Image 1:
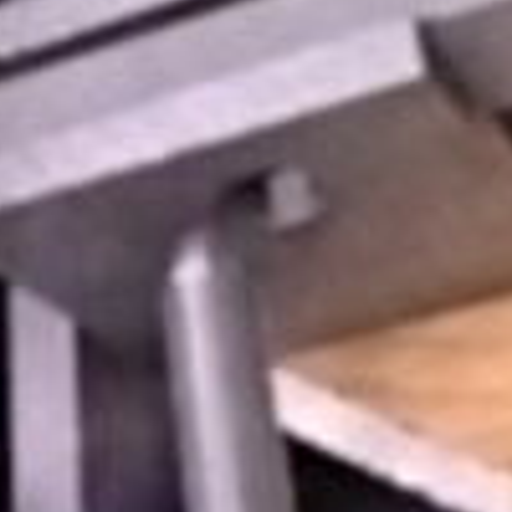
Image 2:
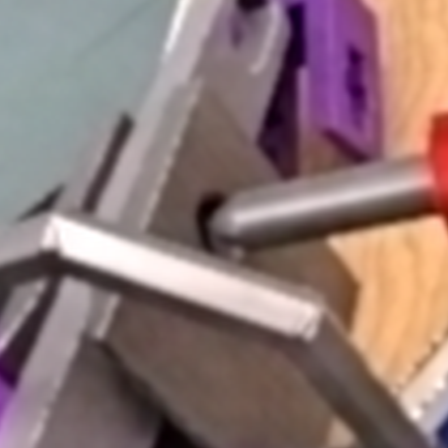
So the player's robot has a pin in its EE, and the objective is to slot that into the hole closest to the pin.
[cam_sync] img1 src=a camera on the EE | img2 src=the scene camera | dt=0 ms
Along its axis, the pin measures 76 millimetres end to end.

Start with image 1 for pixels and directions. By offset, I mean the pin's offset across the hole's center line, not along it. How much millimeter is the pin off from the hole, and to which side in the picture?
6.5 mm to the left

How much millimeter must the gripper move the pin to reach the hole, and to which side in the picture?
6.5 mm to the right

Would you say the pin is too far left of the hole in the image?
Yes

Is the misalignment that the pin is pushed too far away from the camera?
No

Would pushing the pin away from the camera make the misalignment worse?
No

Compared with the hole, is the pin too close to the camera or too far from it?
Too close

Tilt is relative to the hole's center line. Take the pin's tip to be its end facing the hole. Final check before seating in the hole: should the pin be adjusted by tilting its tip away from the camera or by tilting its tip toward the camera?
It should be adjusted by tilting its tip 4° away from the camera.

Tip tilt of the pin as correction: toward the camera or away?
As correction, the tip should be tilted 4° away from the camera.

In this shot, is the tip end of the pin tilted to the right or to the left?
It's tilted to the left.

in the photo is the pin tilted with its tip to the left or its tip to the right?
left

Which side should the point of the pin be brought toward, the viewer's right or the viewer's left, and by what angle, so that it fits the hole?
The viewer's right, 3°
